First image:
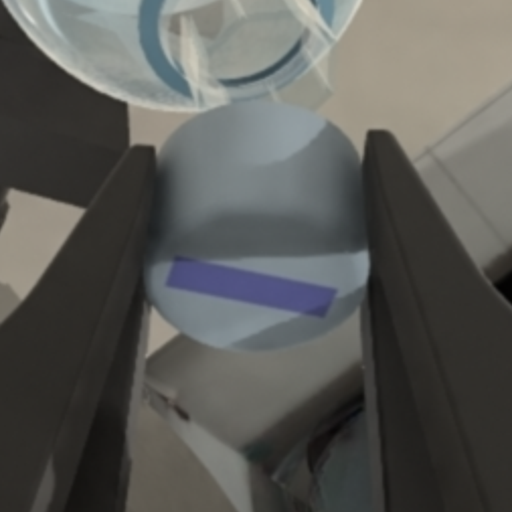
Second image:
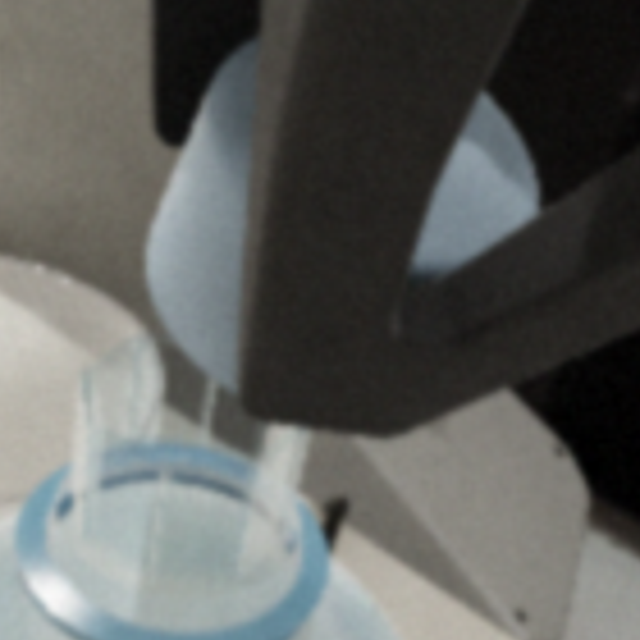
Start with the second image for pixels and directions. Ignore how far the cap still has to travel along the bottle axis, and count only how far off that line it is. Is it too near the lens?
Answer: Yes

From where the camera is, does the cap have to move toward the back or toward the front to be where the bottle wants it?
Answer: back

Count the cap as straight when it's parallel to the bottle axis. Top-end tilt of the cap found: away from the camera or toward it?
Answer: The top end is tilted 12.2° toward the camera.

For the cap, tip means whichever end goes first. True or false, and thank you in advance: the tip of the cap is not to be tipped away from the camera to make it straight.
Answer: True

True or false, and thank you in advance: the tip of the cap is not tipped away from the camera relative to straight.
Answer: False

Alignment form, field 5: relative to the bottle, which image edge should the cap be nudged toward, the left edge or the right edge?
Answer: Left edge

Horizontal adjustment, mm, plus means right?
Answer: -8 mm

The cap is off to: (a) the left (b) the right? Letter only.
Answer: b

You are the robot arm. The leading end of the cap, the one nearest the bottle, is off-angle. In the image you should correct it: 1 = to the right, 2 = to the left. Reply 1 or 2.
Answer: 1

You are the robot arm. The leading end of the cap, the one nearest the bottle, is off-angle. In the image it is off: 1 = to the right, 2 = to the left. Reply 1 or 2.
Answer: 2
